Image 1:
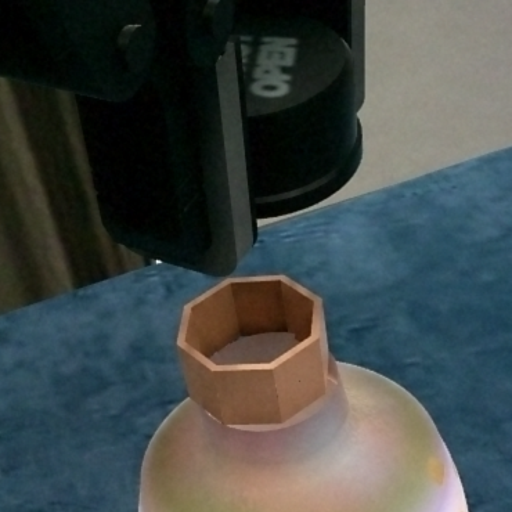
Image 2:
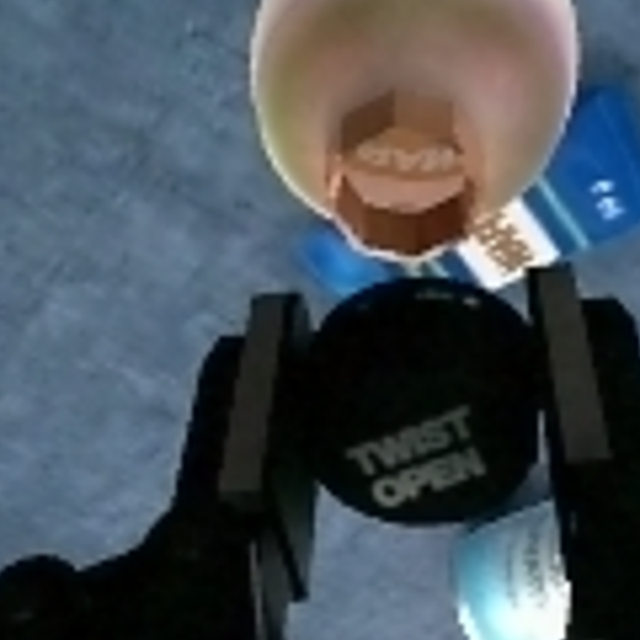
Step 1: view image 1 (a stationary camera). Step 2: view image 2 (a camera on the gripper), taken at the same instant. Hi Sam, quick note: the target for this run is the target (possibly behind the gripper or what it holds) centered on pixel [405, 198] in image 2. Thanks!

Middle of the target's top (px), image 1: (249,320)
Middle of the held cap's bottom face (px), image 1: (257,155)
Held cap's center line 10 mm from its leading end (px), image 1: (252,101)
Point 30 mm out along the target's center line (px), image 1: (224,182)
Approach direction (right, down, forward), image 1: [0.21, 0.71, 0.67]
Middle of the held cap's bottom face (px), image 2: (423,363)
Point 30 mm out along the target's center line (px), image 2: (405,309)
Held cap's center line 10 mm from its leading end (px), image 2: (424,415)
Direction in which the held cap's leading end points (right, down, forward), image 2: [0.03, -0.56, 0.82]
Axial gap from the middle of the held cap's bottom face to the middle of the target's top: 35.1 mm
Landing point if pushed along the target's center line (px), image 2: (421,227)
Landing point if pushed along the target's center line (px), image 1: (283,321)

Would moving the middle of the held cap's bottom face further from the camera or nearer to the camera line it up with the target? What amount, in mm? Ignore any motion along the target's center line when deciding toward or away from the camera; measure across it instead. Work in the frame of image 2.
5.8 mm nearer

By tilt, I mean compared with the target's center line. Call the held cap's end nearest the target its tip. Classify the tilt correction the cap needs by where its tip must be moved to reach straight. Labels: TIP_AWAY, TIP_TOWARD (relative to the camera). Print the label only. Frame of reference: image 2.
TIP_AWAY

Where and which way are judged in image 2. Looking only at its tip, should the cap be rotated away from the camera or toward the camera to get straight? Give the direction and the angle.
Away from the camera, 4°

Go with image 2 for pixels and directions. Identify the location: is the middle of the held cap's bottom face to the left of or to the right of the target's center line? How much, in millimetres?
2.6 mm right

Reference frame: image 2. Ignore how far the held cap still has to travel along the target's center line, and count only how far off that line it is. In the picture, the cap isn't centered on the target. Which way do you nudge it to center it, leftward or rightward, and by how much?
Leftward, 2.6 mm

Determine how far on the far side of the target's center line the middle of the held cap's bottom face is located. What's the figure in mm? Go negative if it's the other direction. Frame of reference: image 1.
-1.9

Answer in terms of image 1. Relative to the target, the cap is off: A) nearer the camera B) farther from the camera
A
